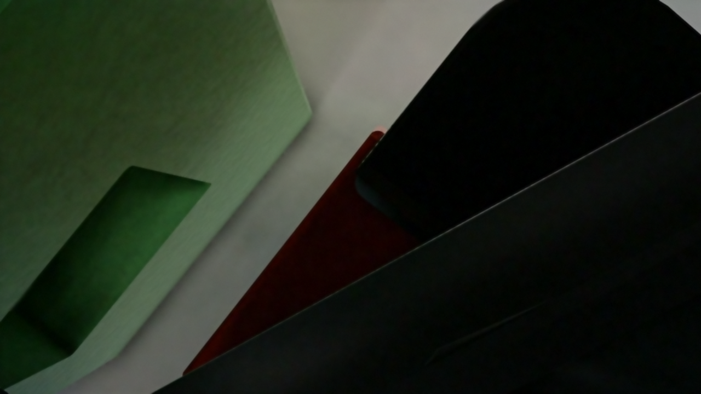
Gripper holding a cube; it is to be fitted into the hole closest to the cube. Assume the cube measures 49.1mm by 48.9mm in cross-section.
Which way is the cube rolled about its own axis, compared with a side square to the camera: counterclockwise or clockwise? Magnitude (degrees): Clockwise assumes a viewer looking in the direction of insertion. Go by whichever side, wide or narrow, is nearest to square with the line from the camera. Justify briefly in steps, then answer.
Across its leading end, its midline runs from (220, 324) to (377, 124)
Square to the camera, that would run from (213, 332) to (375, 127)
So it's rolled about 14° counterclockwise
Answer: Counterclockwise, 14°
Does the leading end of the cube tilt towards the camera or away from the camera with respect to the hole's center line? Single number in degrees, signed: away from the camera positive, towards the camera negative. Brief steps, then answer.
Leading end at (296, 227)
10 mm back along its center line: (338, 260)
If it were straight, that would be at (338, 261)
The difference has a component of 0.4 px away from the camera
At about 0.77 px/mm, that's 0.4 / 0.77 = 0.5 mm
Its tail end leans asin(0.5 / 10) = 3° that way, so its leading end points towards the camera
Answer: -3
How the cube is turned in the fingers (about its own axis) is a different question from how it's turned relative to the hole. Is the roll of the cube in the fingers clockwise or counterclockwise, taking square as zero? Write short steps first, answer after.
Across its leading end, its midline runs from (220, 324) to (377, 124)
Square in the fingers, that would run from (224, 319) to (377, 125)
So it's rolled about 6° clockwise
Answer: Clockwise
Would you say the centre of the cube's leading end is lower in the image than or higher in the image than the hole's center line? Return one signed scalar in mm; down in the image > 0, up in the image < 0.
-30.6
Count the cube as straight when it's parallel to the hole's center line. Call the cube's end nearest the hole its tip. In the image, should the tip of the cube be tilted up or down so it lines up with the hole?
up
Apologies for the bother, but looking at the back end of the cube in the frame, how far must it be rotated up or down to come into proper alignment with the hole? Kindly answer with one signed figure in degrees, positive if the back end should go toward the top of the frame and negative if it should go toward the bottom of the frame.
-2°
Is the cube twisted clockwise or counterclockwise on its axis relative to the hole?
Counterclockwise
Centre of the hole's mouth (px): (94, 281)
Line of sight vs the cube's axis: 90°
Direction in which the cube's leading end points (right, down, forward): [-0.79, -0.62, -0.04]
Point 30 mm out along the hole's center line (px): (220, 385)
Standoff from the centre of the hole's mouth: 22.5 mm
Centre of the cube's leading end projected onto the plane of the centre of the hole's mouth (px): (203, 152)
